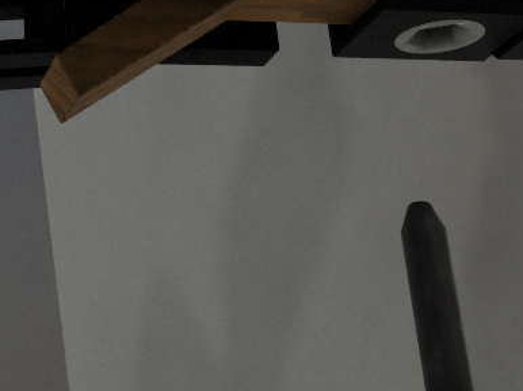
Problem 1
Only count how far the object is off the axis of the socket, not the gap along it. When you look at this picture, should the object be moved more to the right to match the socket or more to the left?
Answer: right

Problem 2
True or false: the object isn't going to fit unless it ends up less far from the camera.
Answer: False

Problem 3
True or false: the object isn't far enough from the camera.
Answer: True

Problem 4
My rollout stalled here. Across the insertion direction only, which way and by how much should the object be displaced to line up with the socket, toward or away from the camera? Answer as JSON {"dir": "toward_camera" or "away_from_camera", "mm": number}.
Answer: {"dir": "away_from_camera", "mm": 5}
